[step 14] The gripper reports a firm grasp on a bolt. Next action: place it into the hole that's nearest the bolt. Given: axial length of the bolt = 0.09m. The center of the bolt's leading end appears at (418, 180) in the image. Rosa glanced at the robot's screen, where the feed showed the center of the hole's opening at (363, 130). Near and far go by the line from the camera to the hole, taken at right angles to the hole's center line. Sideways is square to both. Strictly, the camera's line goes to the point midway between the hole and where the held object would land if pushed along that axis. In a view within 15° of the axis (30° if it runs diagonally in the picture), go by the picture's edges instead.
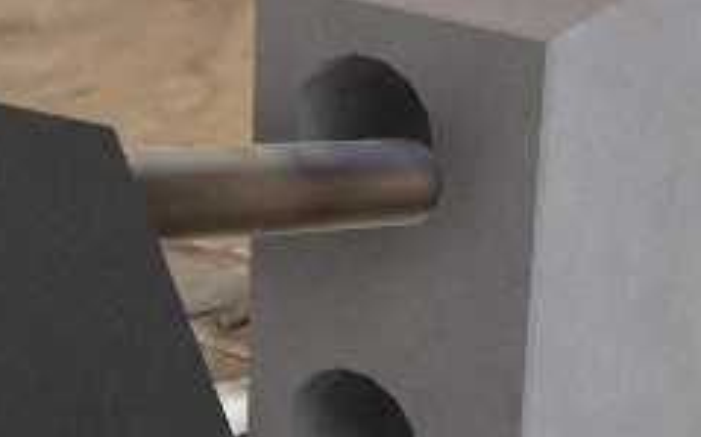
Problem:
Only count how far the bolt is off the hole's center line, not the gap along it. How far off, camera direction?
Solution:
3 mm too close to the camera.
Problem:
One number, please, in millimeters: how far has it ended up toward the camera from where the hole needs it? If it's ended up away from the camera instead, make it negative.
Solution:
+3 mm
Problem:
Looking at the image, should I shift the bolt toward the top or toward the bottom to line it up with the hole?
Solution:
Shift it toward the top of the image.
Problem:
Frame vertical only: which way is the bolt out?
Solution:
Toward the bottom
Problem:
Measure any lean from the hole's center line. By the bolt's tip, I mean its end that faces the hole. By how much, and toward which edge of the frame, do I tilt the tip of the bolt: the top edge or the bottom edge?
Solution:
18° toward the top edge
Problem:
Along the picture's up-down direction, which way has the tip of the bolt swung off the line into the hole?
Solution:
Downward
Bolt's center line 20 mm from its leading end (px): (210, 192)
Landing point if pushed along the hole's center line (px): (428, 174)
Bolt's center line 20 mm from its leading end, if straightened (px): (250, 289)
